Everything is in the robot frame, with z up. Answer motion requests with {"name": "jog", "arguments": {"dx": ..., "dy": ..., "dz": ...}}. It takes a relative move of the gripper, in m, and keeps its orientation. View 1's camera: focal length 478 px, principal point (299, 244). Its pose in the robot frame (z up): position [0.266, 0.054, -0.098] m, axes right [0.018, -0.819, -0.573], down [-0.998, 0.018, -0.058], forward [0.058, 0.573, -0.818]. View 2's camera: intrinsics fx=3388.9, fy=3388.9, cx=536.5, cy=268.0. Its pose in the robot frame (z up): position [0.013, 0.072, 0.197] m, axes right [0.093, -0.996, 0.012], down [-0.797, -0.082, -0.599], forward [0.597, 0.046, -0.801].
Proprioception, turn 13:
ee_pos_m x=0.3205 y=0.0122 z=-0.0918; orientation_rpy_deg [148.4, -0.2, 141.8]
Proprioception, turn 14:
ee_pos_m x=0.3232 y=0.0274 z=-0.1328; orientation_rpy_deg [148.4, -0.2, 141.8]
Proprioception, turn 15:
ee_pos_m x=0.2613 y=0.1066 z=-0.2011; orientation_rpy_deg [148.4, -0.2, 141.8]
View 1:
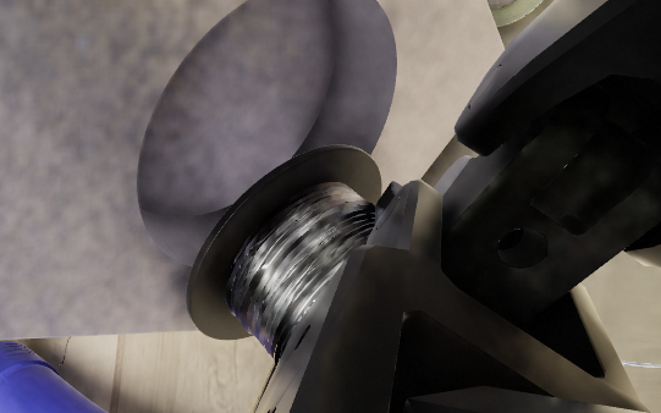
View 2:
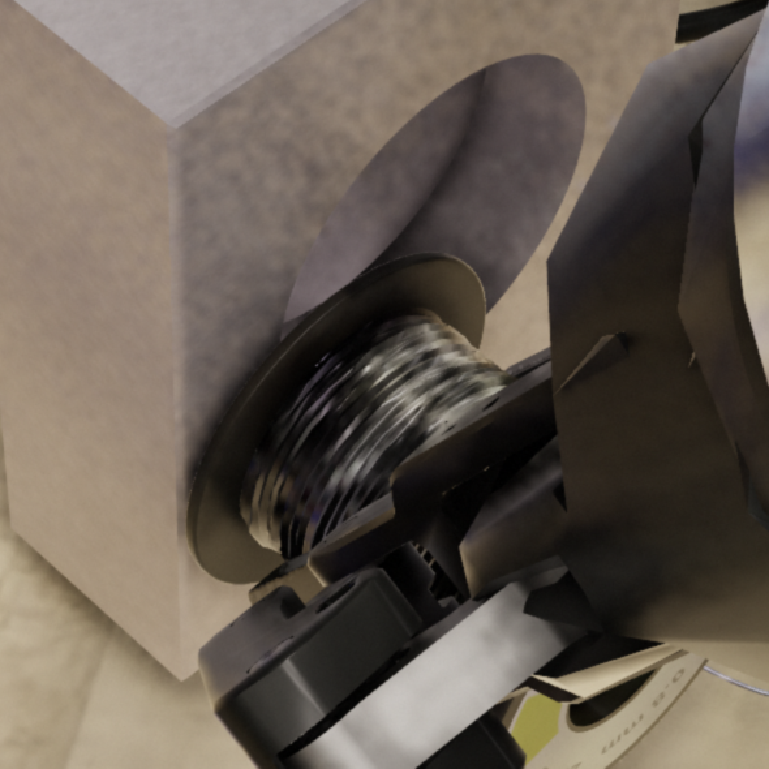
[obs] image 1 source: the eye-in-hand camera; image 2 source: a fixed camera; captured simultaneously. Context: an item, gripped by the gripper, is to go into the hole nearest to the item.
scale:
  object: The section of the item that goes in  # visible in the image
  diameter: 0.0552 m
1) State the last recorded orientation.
[148.4, -0.2, 141.8]
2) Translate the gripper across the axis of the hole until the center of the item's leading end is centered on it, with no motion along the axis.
{"name": "jog", "arguments": {"dx": 0.0168, "dy": -0.0134, "dz": 0.0195}}
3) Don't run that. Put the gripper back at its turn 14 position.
{"name": "jog", "arguments": {"dx": 0.0619, "dy": -0.0792, "dz": 0.0683}}
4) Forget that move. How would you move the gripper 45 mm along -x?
{"name": "jog", "arguments": {"dx": -0.0450, "dy": 0.0000, "dz": 0.0000}}
